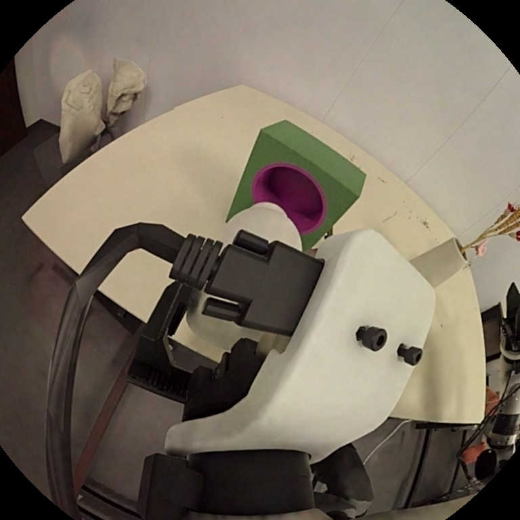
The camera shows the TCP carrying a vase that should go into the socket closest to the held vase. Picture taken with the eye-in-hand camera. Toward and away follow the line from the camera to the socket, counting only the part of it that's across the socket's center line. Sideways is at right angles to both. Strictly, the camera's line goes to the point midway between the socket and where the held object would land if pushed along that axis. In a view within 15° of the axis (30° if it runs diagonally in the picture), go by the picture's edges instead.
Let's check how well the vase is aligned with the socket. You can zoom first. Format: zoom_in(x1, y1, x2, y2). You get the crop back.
zoom_in(110, 120, 380, 390)
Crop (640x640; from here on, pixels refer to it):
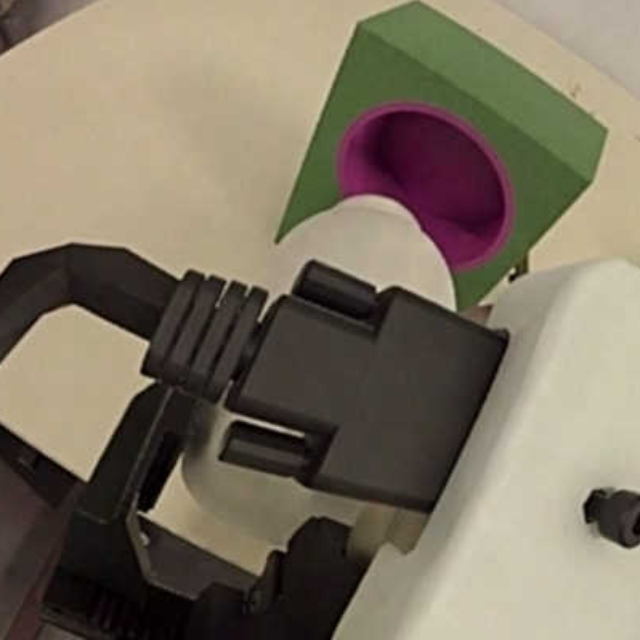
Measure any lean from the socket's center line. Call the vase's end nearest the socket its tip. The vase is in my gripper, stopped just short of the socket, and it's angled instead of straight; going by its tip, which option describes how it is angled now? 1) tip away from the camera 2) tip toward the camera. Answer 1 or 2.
1
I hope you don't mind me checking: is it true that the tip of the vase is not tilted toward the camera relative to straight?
Yes
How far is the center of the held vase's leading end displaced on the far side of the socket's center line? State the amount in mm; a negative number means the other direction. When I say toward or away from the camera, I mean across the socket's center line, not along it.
+31
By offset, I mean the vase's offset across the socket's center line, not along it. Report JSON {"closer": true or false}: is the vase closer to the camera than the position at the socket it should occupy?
{"closer": false}
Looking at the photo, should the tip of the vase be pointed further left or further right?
It should be pointed further right.
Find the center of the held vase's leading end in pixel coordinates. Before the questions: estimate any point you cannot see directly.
(371, 237)
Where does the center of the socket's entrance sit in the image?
(420, 193)
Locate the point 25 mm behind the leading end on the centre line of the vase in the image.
(364, 269)
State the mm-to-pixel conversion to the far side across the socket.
1.8
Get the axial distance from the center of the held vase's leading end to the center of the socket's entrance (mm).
9
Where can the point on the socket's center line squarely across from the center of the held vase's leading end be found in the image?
(411, 203)
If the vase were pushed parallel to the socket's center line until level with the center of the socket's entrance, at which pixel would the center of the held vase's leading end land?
(380, 226)
